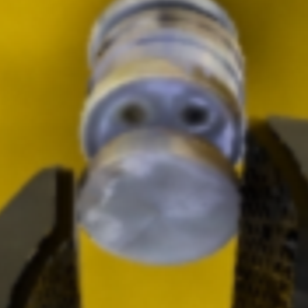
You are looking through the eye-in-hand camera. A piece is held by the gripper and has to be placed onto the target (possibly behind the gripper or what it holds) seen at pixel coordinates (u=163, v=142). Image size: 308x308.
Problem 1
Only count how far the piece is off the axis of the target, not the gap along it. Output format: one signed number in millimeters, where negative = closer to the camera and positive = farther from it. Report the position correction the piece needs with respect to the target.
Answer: -5.8
